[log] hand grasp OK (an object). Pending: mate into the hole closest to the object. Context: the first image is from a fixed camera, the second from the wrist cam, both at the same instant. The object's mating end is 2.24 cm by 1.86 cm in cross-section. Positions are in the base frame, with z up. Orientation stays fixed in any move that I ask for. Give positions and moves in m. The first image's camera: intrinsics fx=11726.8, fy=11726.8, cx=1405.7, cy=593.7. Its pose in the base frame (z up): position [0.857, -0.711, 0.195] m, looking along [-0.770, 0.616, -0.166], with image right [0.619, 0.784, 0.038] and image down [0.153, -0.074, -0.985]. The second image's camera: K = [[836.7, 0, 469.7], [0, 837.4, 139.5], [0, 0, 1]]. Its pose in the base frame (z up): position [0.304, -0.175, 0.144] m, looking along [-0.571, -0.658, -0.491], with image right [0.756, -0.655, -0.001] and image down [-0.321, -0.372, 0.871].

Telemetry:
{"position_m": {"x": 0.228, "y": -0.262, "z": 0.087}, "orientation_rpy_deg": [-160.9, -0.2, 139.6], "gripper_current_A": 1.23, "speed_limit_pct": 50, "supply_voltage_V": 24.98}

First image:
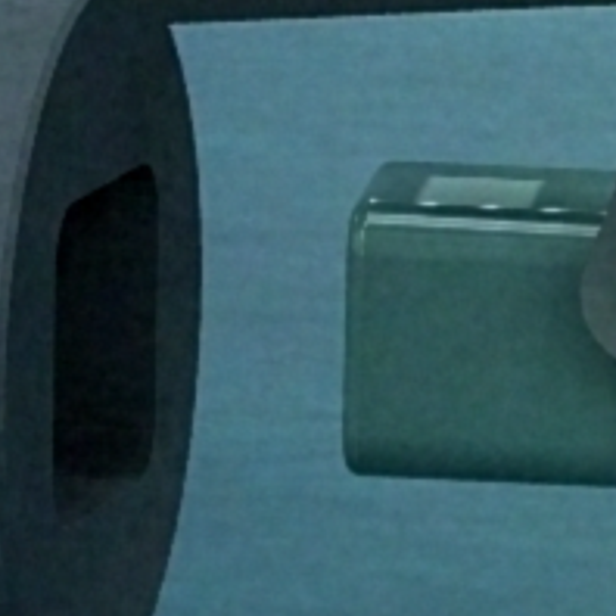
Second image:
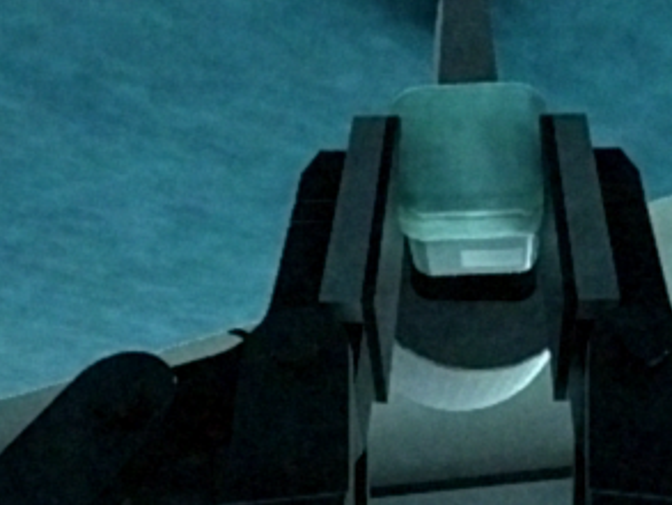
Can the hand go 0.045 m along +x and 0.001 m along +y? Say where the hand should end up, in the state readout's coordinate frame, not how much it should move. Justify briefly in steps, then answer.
Now at {"x": 0.228, "y": -0.262, "z": 0.087}
Move by {"x": 0.045, "y": 0.001, "z": 0.000}
x: 0.228 + 0.045 = 0.273
y: -0.262 + 0.001 = -0.261
z: 0.087 + 0.000 = 0.087
Final answer: {"x": 0.273, "y": -0.261, "z": 0.087}
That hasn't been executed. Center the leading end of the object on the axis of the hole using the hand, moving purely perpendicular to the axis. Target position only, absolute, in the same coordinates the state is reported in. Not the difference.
{"x": 0.229, "y": -0.263, "z": 0.084}
